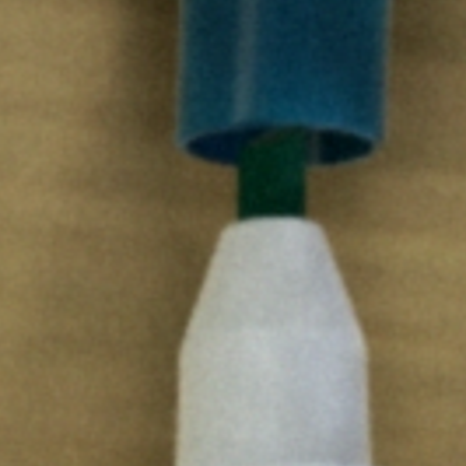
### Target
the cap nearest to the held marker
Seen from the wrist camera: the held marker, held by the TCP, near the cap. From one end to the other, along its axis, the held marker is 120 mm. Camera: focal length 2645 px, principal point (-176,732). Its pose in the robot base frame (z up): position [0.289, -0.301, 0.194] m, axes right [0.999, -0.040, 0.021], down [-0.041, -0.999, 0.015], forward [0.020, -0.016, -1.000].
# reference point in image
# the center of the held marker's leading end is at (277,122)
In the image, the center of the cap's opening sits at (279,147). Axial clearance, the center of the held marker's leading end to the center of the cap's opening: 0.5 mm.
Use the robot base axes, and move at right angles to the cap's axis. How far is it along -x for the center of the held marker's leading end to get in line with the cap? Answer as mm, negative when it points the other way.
-2.0
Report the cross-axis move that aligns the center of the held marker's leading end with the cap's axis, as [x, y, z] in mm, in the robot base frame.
[2.0, -0.3, -9.7]
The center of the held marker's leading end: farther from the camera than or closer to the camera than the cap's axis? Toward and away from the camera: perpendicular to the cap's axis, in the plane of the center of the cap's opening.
Closer
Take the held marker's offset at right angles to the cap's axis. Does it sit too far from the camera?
No.
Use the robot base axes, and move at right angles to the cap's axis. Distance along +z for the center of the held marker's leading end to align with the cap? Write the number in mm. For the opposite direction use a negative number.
-9.7
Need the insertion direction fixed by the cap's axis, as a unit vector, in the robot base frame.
[0.08, 1.00, -0.01]
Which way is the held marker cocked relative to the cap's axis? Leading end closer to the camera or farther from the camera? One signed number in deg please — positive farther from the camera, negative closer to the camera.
5
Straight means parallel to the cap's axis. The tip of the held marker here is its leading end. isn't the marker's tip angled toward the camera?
no
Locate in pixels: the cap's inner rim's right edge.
(374,147)
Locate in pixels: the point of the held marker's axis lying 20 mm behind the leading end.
(278,418)
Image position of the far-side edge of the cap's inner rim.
(278,167)
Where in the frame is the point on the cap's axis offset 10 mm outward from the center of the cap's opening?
(274,289)
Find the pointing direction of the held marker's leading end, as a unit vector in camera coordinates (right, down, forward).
[0.01, -1.00, 0.09]
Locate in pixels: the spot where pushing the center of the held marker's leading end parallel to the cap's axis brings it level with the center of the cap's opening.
(277,114)
